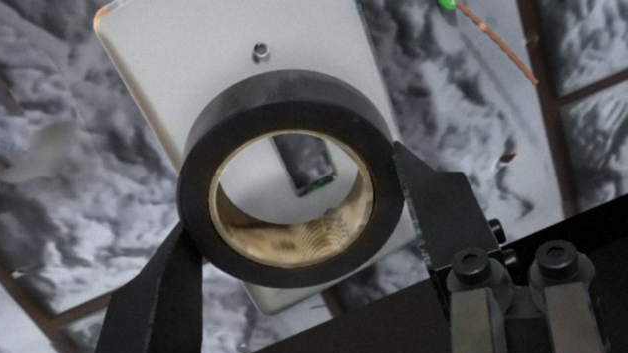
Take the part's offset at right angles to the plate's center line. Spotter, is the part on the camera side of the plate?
Yes

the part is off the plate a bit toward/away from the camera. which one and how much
toward, 5 mm

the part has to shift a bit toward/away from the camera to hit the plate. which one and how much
away, 5 mm

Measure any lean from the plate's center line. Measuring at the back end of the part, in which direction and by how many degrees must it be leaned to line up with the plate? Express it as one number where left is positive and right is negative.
-7°

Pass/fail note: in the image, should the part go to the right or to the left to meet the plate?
To the right

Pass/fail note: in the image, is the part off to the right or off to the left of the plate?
Off to the left
